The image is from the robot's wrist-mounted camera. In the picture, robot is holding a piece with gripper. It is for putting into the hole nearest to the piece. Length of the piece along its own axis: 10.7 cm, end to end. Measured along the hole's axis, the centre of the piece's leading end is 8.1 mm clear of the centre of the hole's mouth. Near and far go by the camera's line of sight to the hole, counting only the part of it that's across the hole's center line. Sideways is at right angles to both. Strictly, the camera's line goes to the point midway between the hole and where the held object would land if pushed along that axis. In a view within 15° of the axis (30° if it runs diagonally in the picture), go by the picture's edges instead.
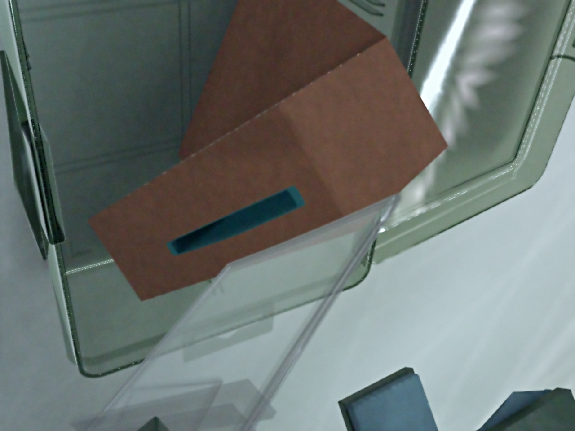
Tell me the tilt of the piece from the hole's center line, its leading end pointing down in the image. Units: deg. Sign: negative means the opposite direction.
-9
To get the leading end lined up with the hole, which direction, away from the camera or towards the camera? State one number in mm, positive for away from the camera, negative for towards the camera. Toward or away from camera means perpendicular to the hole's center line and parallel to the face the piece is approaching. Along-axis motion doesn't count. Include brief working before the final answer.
Leading end at (306, 234), hole at (227, 227)
Gap along the axis ≈ 8.1 mm
Pushed straight in, it lands at (327, 215)
Its miss has a component of 84.7 px towards the camera
Scale that way ≈ 2.69 px/mm
Offset = 84.7 / 2.69 = 31.5 mm
Final answer: 31.5
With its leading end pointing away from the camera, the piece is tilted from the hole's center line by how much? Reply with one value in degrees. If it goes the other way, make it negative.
5
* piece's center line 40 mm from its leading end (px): (204, 373)
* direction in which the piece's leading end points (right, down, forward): [0.44, -0.56, 0.70]
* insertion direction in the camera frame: [0.59, -0.48, 0.64]
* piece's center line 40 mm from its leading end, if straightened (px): (170, 351)
